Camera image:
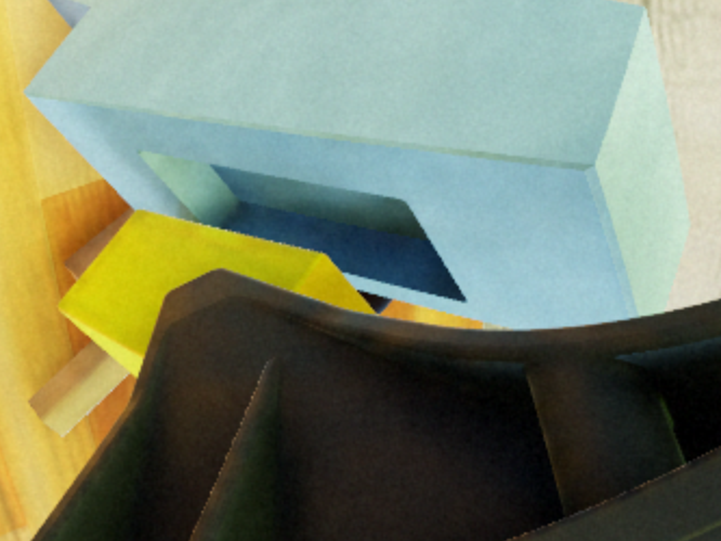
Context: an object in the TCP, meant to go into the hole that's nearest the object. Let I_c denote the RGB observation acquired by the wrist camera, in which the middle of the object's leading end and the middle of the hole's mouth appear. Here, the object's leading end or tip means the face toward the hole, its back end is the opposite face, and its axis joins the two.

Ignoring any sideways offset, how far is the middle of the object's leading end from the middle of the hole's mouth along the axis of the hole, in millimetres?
7.4 mm
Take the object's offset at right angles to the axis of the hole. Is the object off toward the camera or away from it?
away
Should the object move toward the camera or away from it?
toward
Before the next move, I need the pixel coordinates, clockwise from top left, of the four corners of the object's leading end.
(137, 205), (325, 250), (410, 349), (216, 287)
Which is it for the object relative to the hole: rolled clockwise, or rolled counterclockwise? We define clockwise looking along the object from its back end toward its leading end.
Counterclockwise
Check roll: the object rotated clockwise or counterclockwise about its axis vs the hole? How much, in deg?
Counterclockwise, 9.9°
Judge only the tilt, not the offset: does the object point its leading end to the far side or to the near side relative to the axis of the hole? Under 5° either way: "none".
none
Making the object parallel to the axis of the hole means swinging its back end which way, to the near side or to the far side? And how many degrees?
Near side, 0.6°
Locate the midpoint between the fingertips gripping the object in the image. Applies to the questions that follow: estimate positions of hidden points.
(247, 331)
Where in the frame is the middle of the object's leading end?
(260, 272)
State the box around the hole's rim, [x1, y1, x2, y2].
[133, 149, 469, 303]
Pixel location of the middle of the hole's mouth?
(291, 223)
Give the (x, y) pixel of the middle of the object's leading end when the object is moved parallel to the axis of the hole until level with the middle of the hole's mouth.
(279, 241)
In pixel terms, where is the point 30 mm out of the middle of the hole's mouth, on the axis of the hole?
(204, 364)
